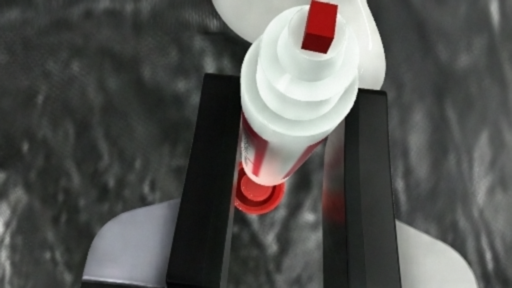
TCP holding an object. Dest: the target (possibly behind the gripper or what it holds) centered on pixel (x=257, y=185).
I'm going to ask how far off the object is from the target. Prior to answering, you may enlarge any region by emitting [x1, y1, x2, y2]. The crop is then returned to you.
[180, 90, 340, 250]
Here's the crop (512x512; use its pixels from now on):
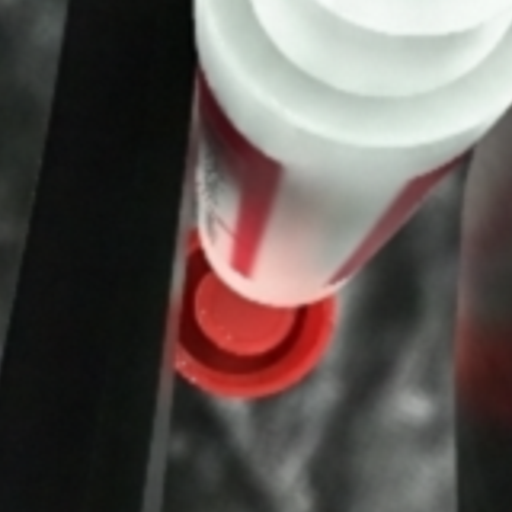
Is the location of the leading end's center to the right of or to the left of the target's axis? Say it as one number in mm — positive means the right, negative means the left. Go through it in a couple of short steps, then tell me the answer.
Leading end at [284, 220], target at [247, 305]
Gap along the axis ≈ 1.3 mm
Pushed straight on, it lands at [283, 221]
Its miss has a component of 35.8 px to the right
Scale that way ≈ 10.14 px/mm
Offset = 35.8 / 10.14 = 3.5 mm
Answer: +3.5
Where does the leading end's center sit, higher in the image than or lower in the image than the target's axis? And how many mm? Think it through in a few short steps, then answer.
Leading end at [284, 220], target at [247, 305]
Gap along the axis ≈ 1.3 mm
Pushed straight on, it lands at [283, 221]
Its miss has a component of 84.2 px toward the top of the picture
Scale that way ≈ 10.19 px/mm
Offset = 84.2 / 10.19 = 8.3 mm
Answer: Higher, 8.3 mm
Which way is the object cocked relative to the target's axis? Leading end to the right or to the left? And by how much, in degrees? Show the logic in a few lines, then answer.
Leading end at [284, 220]
50 mm back along its center line: [319, 129]
If it were straight, that would be at [355, 188]
The difference has a component of 34.9 px to the left
At about 14.45 px/mm, that's 34.9 / 14.45 = 2.4 mm
Its back end leans asin(2.4 / 50) = 3° that way, so its leading end points to the right
Answer: Right, 3°
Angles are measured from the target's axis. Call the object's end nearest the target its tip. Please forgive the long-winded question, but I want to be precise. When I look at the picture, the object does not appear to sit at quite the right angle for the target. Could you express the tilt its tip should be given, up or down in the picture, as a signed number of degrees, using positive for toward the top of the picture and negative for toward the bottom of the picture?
+5°
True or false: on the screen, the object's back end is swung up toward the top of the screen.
True
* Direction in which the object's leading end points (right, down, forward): [-0.02, 0.15, 0.99]
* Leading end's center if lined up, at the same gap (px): [248, 305]
